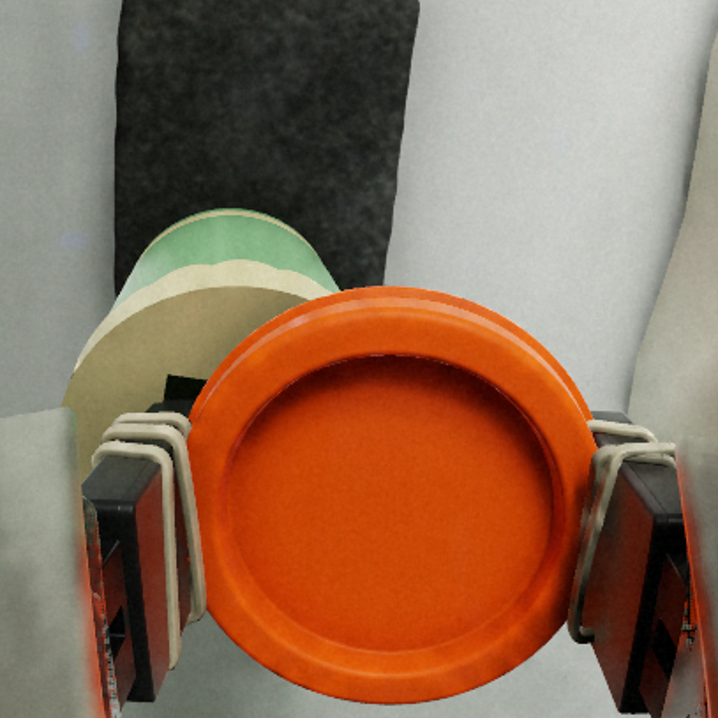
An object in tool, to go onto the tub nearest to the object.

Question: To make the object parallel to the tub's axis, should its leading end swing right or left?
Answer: Left
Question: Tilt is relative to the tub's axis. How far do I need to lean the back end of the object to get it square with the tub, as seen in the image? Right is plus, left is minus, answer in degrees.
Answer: 8°
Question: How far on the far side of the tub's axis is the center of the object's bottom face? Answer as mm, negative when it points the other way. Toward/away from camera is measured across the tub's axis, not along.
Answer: +2
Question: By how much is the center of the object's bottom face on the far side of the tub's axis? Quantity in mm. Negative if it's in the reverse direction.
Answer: +2
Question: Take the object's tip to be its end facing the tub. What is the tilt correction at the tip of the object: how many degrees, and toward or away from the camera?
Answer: 14° toward the camera
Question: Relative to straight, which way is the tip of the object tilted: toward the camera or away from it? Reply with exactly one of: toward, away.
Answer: away
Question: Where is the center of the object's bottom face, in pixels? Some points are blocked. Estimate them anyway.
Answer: (390, 502)
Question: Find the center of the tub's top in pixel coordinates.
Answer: (234, 455)
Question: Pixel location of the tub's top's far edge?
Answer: (263, 591)
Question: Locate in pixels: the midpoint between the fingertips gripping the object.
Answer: (387, 468)
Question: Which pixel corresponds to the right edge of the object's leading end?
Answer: (604, 479)
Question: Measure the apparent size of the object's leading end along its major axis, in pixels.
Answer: 427 px
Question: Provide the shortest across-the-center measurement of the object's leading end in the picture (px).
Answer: 395 px
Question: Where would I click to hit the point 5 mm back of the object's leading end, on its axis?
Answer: (390, 519)
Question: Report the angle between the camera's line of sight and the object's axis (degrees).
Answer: 22°
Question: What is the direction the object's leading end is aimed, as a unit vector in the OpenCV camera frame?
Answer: [0.01, -0.36, 0.93]
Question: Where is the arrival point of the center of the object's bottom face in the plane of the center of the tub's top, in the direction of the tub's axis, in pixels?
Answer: (375, 448)
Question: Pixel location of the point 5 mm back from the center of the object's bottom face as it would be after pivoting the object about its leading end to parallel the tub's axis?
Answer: (397, 527)
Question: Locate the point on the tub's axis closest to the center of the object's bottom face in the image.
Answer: (235, 511)
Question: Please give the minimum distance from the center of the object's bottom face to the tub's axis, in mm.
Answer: 18 mm
